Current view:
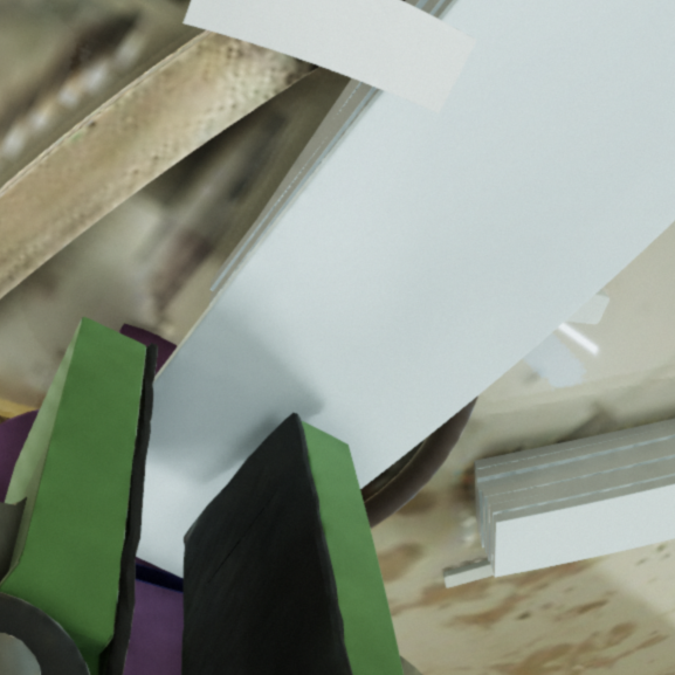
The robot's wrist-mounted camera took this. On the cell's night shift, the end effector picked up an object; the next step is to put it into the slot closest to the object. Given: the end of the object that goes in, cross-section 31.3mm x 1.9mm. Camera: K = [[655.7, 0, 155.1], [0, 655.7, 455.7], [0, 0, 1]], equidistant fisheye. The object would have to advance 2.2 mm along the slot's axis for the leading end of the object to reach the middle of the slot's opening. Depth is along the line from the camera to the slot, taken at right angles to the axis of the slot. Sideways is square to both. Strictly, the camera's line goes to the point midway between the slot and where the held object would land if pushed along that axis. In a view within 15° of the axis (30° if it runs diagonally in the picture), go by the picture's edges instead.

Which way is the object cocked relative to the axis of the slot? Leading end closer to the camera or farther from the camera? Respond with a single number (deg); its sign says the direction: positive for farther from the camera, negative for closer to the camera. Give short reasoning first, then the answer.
If it were straight, the object would be seen about 36° from end-on
It's seen about 41° from end-on
Its rear end leans 41 - 36 = 5° farther from the camera, so its leading end points closer to the camera
Answer: -5
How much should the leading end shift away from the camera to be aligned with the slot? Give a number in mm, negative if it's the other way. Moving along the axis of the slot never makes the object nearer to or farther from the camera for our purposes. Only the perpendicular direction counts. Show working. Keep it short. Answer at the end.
Leading end at (138, 554), slot at (126, 568)
Gap along the axis ≈ 2.2 mm
Pushed straight in, it lands at (133, 560)
Its miss has a component of 10.4 px farther from the camera
Scale that way ≈ 5.02 px/mm
Offset = 10.4 / 5.02 = 2.1 mm
Answer: -2.1
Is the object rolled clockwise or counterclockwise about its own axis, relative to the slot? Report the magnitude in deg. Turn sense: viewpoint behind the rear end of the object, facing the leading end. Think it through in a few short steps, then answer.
Across its leading end, its midline runs from (52, 514) to (218, 590)
Matched to the slot, that would run from (50, 525) to (218, 580)
So it's rolled about 8° clockwise
Answer: 8 degrees clockwise
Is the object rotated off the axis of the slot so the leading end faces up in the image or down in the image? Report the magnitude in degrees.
1 degree down
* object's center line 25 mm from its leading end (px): (225, 469)
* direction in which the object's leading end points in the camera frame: [-0.48, 0.56, 0.67]
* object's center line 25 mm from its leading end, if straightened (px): (221, 478)
